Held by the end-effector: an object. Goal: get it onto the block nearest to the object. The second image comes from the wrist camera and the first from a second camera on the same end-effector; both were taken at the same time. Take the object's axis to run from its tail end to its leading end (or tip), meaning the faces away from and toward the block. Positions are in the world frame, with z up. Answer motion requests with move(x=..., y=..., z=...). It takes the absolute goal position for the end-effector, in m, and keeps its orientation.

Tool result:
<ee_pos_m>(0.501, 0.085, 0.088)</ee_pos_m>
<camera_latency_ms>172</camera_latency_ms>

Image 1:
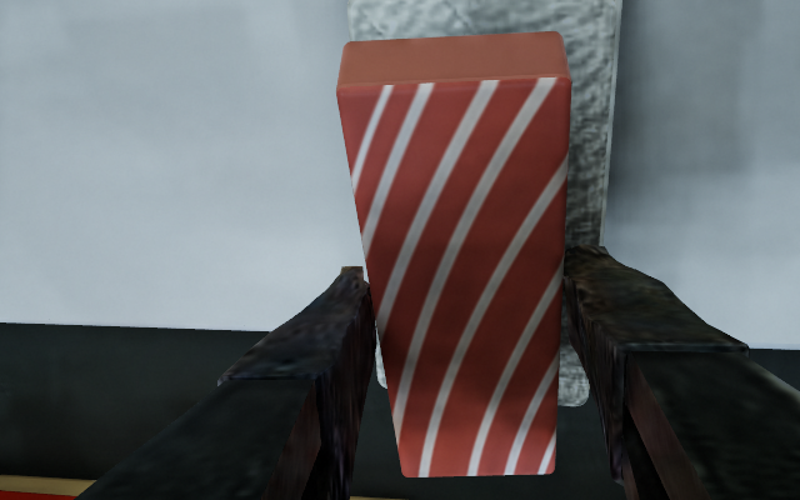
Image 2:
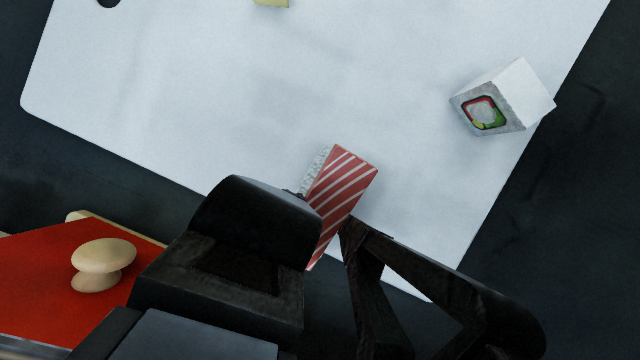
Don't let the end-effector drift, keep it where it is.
move(x=0.501, y=0.085, z=0.088)
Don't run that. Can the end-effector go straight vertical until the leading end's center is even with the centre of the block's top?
move(x=0.501, y=0.085, z=0.076)
